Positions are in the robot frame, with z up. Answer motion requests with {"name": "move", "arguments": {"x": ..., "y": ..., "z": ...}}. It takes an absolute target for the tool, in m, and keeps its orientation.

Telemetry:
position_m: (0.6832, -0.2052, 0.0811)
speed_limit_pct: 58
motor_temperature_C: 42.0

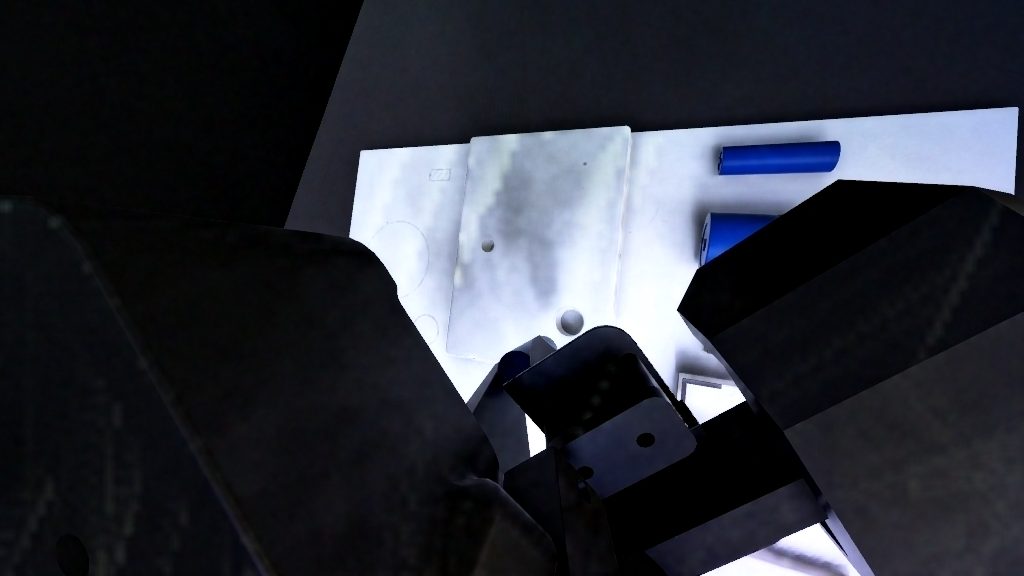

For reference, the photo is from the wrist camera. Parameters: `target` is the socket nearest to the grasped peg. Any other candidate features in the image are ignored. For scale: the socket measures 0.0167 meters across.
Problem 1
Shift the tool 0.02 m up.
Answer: {"name": "move", "arguments": {"x": 0.6832, "y": -0.2052, "z": 0.1011}}
